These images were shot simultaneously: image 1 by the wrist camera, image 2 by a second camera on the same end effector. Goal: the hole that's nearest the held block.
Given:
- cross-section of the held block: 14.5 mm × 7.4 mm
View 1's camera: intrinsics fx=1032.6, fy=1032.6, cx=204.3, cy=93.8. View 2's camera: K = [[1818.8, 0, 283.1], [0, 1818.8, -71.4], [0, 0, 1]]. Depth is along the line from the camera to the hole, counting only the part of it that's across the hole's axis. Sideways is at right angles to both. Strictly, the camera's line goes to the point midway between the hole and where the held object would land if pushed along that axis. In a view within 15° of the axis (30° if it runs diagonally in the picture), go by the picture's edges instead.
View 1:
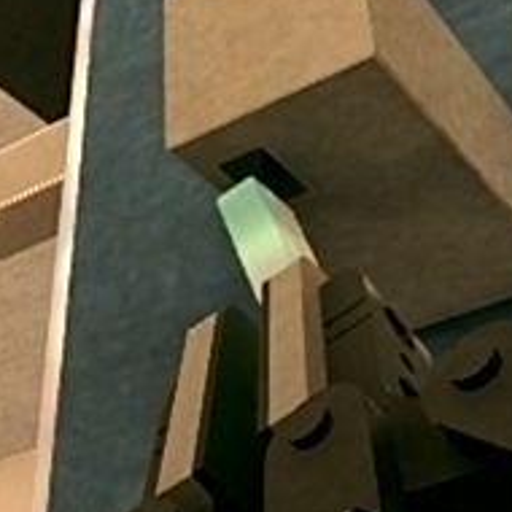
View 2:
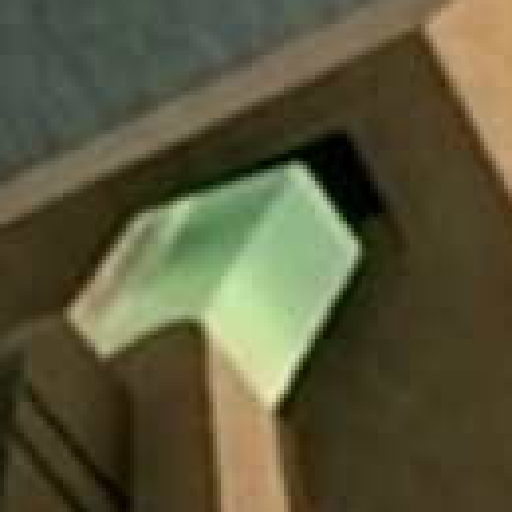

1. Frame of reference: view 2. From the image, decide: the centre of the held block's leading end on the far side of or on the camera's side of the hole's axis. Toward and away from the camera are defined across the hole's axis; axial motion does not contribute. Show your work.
View 2: leading end at (248, 230), hole at (282, 227)
View 1: leading end at (254, 204), hole at (264, 178)
Let g be the gap along the axis, d the offset away from view 2's camera, and s the offset downward in view 2
s ≈ -1.3 mm
In view 2 it looks 1.8 mm out along the axis: 0.59 g + 0.81 d + 0.01 s = 1.8
In view 1 it looks 4.1 mm out along the axis: 0.81 g + 0.43 d - 0.4 s = 4.1
Solving: g = 5.3 mm, d = -1.6 mm
Answer: Camera's side
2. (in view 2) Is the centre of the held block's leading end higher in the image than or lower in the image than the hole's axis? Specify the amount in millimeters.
Higher, 1.3 mm
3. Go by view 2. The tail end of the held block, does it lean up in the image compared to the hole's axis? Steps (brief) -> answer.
Leading end at (248, 230)
10 mm back along its center line: (180, 335)
If it were straight, that would be at (169, 293)
The difference has a component of 39.0 px down in the image
At about 16.84 px/mm, that's 39.0 / 16.84 = 2.3 mm
Its tail end leans asin(2.3 / 10) = 13° that way, so its leading end points up in the image
Answer: No
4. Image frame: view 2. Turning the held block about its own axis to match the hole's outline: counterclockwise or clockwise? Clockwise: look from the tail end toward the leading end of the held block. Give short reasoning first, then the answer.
Across its leading end, its midline runs from (216, 186) to (279, 273)
Matched to the hole, that would run from (214, 187) to (281, 273)
So it's rolled about 3° clockwise
Answer: Counterclockwise
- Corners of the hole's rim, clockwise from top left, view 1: (215, 166), (260, 146), (310, 191), (266, 209)
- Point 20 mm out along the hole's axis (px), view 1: (272, 280)
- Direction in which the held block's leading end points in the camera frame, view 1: [-0.31, -0.68, 0.67]
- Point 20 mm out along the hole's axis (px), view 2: (125, 358)
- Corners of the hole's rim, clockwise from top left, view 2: (162, 206), (344, 125), (409, 249), (224, 322)
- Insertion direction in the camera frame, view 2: [0.45, -0.24, 0.86]
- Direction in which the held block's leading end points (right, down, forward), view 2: [0.39, -0.50, 0.77]
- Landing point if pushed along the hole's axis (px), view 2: (285, 200)
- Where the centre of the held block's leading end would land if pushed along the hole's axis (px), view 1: (252, 178)
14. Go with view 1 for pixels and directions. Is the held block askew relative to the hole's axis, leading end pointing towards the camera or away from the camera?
Away
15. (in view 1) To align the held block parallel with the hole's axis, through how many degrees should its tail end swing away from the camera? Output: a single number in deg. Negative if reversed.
2
